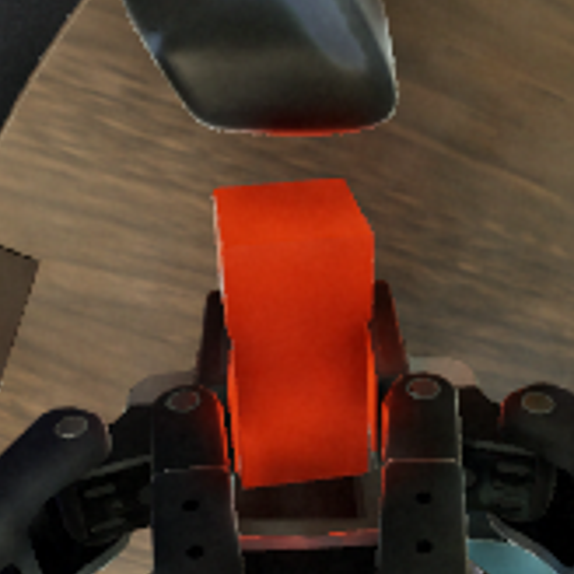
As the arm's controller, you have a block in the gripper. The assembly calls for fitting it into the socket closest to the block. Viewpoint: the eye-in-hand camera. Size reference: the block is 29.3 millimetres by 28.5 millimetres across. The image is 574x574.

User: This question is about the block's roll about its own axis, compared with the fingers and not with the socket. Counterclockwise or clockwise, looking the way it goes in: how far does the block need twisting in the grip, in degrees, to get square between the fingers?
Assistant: clockwise, 7 degrees

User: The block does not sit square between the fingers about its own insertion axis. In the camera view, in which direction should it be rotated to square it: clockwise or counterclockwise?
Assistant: Clockwise

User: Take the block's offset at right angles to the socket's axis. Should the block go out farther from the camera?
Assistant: No

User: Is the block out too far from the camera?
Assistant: Yes

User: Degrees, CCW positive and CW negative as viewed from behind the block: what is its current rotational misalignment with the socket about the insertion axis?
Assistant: 7°

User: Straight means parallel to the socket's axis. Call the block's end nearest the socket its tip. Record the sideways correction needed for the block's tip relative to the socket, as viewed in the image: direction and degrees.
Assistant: Left, 3°

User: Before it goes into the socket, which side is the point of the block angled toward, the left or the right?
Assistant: It's angled toward the right.

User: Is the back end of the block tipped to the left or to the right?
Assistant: left
